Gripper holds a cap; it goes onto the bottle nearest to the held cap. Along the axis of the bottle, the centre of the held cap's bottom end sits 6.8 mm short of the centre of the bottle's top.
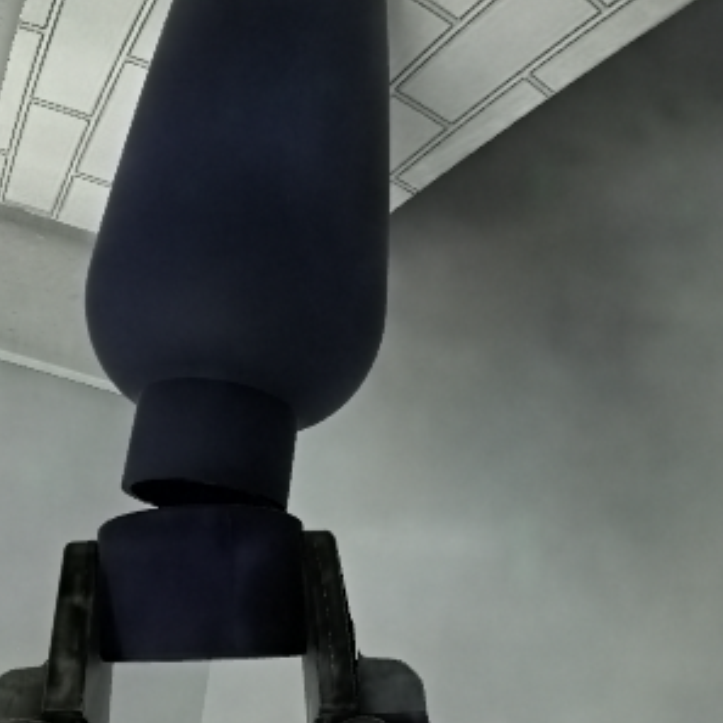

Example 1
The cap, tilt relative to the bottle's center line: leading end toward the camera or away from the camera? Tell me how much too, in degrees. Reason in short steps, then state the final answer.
If it were straight, the cap would be seen about 80° from end-on
It's seen about 78° from end-on
Its rear end leans 80 - 78 = 2° toward the camera, so its leading end points away from the camera
Final answer: Away, 2 degrees
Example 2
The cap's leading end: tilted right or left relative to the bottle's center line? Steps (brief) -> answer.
Leading end at (200, 527)
20 mm back along its center line: (203, 624)
If it were straight, that would be at (184, 623)
The difference has a component of 18.8 px right
At about 4.94 px/mm, that's 18.8 / 4.94 = 3.8 mm
Its rear end leans asin(3.8 / 20) = 11° that way, so its leading end points left
Final answer: Left
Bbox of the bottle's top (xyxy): [120, 476, 286, 521]
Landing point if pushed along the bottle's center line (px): (205, 496)
